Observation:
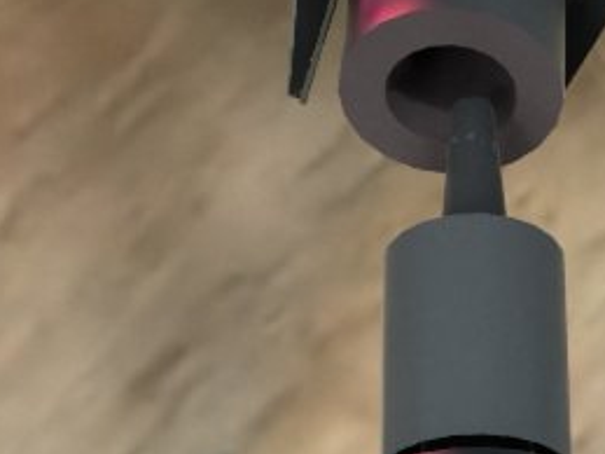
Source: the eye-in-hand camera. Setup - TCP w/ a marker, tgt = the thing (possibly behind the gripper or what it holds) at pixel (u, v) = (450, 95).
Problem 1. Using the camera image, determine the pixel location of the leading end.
[472, 106]

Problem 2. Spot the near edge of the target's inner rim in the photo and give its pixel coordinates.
[453, 44]

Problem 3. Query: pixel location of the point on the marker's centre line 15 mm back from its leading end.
[474, 299]

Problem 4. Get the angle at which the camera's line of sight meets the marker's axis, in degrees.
53

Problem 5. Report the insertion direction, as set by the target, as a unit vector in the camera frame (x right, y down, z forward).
[0.03, -0.82, 0.57]

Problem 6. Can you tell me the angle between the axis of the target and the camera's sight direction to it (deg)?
44

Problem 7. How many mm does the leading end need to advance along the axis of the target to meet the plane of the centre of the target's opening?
1.3 mm

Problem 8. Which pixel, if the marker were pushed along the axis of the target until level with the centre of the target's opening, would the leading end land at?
[473, 93]

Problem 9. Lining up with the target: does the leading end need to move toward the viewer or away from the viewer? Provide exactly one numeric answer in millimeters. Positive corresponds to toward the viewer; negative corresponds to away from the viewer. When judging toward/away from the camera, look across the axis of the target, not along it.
-0.4

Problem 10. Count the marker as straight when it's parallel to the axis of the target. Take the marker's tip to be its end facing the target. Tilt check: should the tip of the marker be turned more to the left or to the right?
right

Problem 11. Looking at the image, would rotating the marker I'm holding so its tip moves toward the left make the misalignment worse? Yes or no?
Yes

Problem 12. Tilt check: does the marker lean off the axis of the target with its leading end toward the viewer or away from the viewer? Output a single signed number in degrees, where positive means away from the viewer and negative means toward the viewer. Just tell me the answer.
-8

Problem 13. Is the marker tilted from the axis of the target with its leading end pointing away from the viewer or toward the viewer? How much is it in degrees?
8 deg toward
